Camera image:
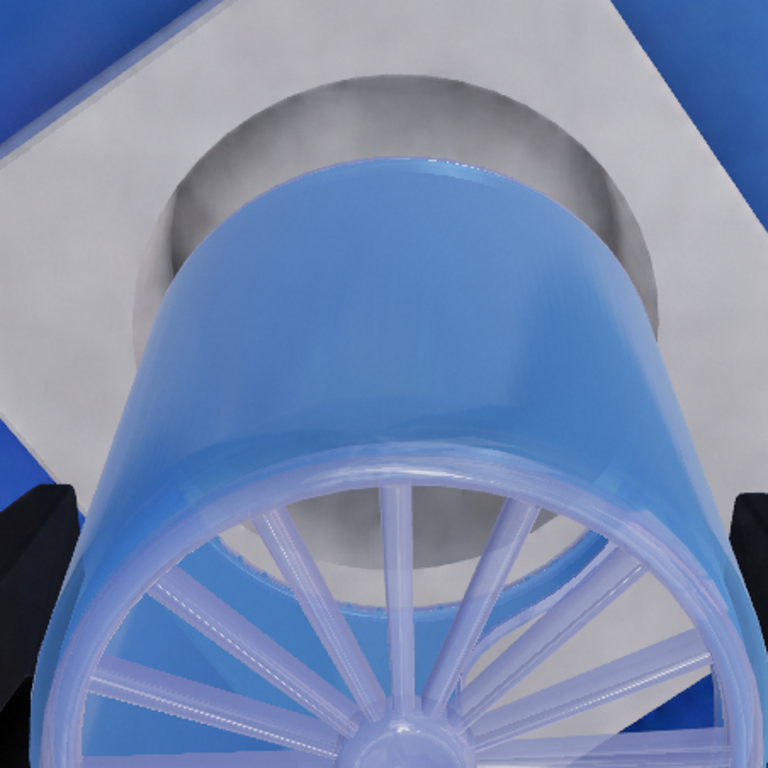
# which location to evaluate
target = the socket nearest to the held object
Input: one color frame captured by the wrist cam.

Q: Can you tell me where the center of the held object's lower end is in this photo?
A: [402, 399]
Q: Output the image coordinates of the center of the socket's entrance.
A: [398, 332]
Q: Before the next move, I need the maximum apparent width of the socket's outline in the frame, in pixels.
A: 527 px
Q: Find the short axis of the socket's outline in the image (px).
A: 493 px
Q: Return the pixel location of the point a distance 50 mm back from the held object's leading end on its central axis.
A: [405, 728]
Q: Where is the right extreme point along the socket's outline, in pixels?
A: [658, 318]
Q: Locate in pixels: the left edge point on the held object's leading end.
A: [143, 411]
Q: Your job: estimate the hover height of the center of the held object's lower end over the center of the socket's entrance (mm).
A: 12 mm
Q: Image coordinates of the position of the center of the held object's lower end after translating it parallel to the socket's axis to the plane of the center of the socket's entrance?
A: [400, 356]
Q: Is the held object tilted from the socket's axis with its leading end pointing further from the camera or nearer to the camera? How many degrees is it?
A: nearer, 5°
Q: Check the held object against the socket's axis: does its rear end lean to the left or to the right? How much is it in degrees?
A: left, 1°
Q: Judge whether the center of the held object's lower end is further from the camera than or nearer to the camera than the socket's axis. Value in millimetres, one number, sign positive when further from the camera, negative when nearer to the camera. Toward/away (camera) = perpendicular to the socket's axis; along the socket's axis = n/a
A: 3
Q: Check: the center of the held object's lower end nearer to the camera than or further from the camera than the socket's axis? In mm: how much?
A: further, 3 mm
